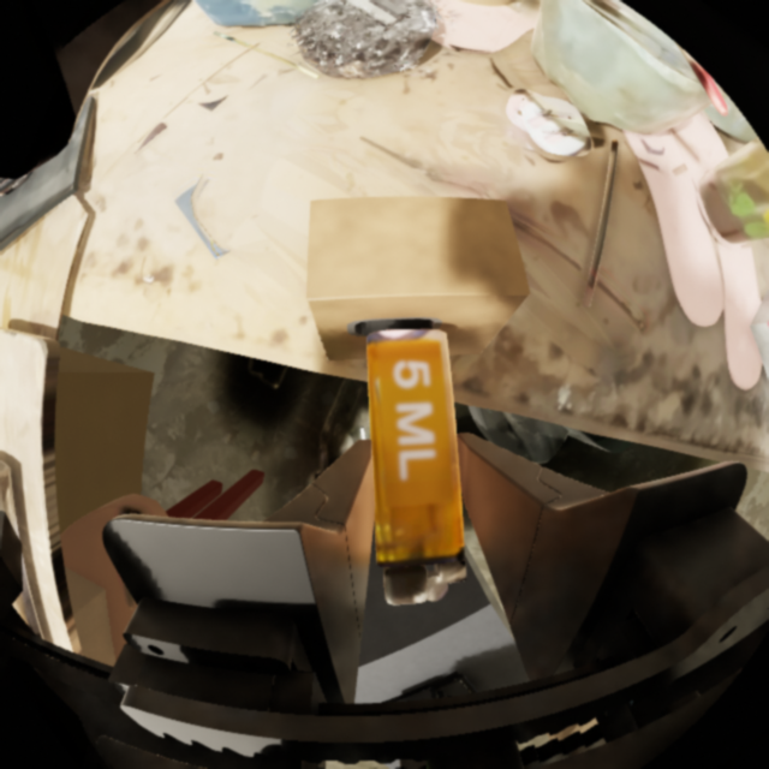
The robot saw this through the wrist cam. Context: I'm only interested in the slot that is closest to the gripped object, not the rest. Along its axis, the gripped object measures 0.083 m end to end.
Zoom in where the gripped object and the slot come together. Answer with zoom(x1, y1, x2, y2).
zoom(190, 210, 640, 660)
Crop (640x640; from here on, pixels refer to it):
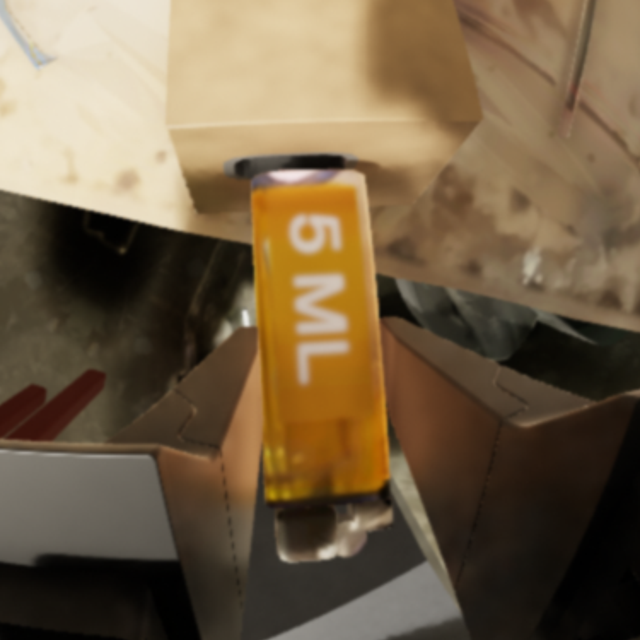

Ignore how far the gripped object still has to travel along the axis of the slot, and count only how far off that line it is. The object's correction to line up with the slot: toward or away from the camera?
Away

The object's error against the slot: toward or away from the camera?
Toward

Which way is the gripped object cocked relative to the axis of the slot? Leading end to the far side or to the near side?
far side

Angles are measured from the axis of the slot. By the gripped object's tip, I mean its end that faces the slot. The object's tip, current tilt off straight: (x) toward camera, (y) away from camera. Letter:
y
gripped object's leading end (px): [307, 178]
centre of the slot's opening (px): [290, 166]
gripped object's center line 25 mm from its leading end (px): [315, 285]
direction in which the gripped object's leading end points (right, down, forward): [-0.05, -0.96, 0.27]
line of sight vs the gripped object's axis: 67°
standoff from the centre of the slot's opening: 5.8 mm
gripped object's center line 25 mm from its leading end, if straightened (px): [316, 286]
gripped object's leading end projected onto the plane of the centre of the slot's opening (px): [305, 155]
